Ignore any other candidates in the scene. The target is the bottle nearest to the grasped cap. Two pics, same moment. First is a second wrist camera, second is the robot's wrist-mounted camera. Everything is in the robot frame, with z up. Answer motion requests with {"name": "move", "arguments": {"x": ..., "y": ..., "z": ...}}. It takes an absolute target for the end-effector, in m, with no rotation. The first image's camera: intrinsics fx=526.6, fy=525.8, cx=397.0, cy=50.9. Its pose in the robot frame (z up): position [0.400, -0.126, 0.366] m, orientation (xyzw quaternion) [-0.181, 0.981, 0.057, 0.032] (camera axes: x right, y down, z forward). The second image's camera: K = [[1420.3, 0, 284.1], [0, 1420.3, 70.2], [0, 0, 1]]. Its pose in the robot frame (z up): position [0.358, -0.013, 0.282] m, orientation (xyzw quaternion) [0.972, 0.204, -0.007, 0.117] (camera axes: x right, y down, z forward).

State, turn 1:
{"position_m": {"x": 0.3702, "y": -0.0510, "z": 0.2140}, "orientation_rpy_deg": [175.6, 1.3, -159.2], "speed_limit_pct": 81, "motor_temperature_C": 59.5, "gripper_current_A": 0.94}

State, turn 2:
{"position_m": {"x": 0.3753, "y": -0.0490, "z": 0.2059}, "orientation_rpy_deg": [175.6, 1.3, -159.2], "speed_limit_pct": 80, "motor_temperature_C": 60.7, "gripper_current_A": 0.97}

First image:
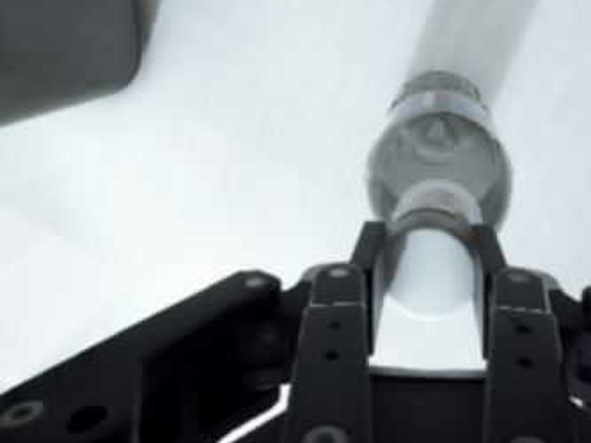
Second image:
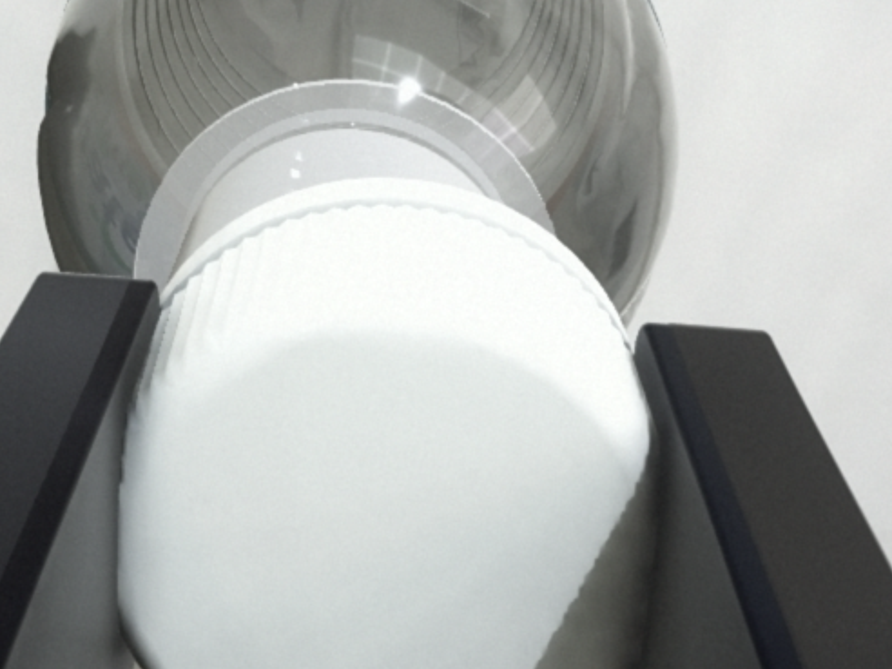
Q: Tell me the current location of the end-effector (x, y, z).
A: {"x": 0.3753, "y": -0.0490, "z": 0.2059}
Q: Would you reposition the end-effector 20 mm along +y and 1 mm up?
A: {"name": "move", "arguments": {"x": 0.3753, "y": -0.0290, "z": 0.2069}}
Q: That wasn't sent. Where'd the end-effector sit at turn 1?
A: {"x": 0.3702, "y": -0.0510, "z": 0.2140}
